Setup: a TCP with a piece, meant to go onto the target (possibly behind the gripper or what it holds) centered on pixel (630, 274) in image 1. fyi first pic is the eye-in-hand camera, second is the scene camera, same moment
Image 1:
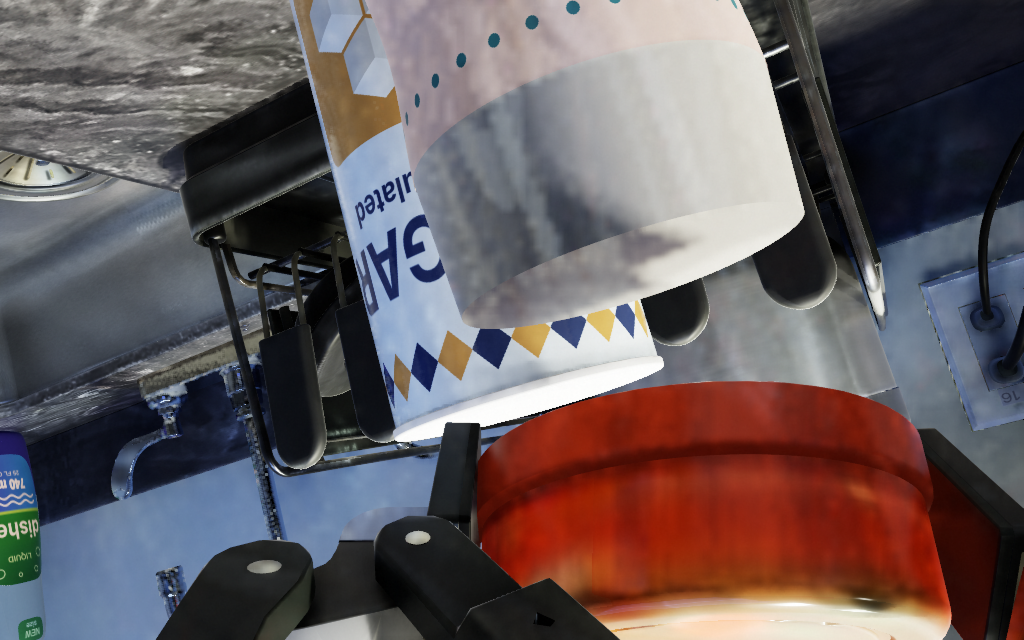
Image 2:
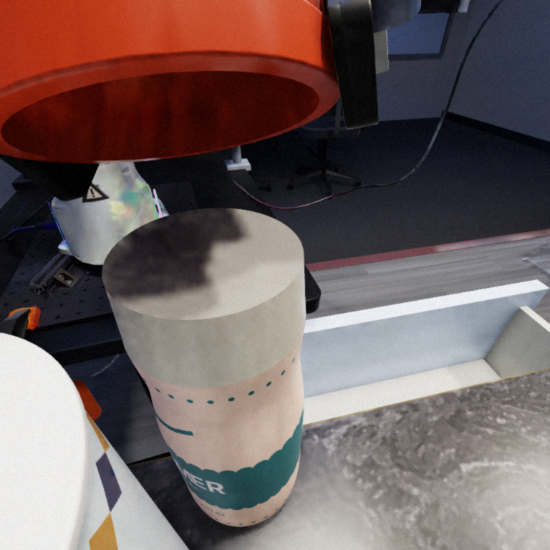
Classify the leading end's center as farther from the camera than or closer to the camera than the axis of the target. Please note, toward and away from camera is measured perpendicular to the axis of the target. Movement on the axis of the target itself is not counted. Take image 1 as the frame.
Farther
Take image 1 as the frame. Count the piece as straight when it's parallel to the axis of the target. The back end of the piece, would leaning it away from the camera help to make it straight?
Yes
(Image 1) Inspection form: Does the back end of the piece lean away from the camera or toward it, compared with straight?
The back end leans 24° toward the camera.
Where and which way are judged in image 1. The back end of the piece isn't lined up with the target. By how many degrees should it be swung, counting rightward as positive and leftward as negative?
+10°
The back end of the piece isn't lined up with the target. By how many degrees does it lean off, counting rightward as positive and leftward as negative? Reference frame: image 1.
-10°
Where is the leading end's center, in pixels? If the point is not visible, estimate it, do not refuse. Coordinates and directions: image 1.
(689, 474)
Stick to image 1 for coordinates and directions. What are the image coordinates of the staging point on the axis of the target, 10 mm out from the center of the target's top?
(646, 328)
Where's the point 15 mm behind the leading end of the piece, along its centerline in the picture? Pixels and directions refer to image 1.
(699, 559)
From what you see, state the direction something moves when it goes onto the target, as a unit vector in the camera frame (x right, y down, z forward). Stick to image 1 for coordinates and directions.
[-0.26, -0.95, 0.17]
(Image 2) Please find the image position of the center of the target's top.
(206, 249)
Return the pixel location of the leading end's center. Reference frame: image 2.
(179, 132)
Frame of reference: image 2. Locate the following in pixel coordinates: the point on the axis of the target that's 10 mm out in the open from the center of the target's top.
(202, 222)
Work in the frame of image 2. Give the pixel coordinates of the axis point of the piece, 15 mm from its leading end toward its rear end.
(163, 61)
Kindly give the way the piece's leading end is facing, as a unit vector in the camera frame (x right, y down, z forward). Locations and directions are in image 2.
[0.17, 0.96, 0.24]
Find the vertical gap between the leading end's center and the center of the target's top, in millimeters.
36.5
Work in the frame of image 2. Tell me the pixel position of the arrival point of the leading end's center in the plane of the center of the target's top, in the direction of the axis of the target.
(202, 258)
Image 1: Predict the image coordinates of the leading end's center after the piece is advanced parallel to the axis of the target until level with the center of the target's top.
(629, 280)
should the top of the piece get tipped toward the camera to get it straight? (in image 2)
yes
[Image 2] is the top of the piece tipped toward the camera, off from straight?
no
